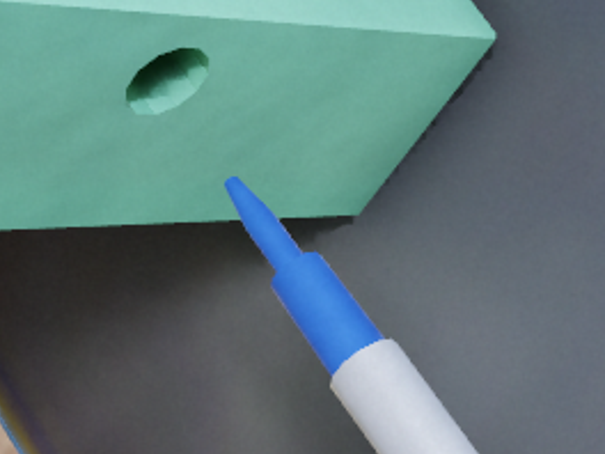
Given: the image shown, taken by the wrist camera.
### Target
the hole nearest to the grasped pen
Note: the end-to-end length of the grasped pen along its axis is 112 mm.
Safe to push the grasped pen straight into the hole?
No. Move the grasped pen 1.2 mm further from the camera. Then guide it straight in.
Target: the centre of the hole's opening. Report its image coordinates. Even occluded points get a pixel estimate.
[167, 81]
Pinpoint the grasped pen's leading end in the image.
[230, 181]
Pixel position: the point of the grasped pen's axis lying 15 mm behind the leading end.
[341, 333]
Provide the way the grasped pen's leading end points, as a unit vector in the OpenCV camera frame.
[-0.58, -0.77, 0.25]
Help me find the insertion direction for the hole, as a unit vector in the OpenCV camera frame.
[-0.56, -0.78, 0.27]
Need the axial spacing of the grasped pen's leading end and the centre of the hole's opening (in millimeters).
10.7
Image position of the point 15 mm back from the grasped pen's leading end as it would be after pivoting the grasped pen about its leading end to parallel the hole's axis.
[336, 335]
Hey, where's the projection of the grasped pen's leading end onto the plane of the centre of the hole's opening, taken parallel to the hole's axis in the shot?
[158, 76]
